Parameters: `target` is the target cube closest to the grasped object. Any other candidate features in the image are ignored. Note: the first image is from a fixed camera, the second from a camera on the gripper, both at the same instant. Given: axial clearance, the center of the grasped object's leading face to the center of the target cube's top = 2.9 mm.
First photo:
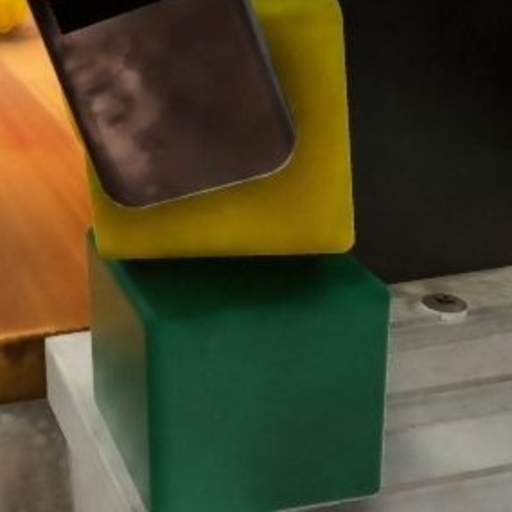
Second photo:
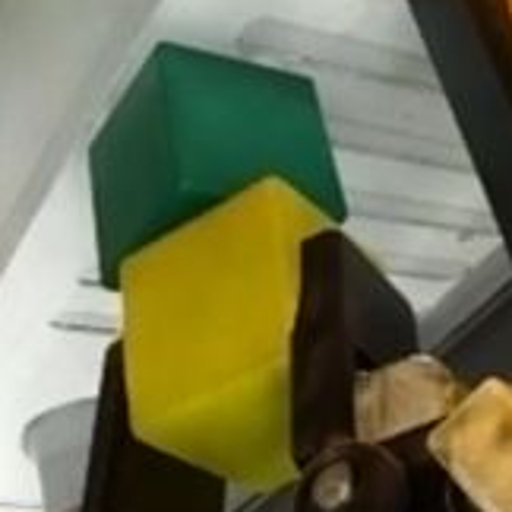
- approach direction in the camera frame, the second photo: [-0.20, -0.75, 0.62]
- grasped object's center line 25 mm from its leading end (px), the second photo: [275, 407]
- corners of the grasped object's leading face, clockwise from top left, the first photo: [126, 179], [340, 167], [356, 257], [94, 264]
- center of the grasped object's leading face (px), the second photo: [253, 259]

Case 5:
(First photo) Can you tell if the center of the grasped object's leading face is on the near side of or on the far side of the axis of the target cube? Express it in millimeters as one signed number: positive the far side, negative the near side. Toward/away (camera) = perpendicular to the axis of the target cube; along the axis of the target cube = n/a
5.0

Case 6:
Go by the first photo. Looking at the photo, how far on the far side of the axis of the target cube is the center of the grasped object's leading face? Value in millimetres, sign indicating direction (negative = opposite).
5.0
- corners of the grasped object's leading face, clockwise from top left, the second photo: [114, 259], [273, 168], [387, 258], [237, 334]
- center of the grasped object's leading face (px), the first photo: [225, 212]
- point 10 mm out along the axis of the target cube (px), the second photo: [236, 315]
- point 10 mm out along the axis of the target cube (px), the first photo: [227, 175]
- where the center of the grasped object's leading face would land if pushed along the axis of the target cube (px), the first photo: [225, 233]
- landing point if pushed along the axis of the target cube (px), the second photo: [250, 243]
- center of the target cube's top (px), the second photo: [225, 258]

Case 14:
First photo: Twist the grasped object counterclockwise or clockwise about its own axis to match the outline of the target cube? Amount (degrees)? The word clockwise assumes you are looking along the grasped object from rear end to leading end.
counterclockwise, 24 degrees
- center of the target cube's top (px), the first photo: [225, 249]
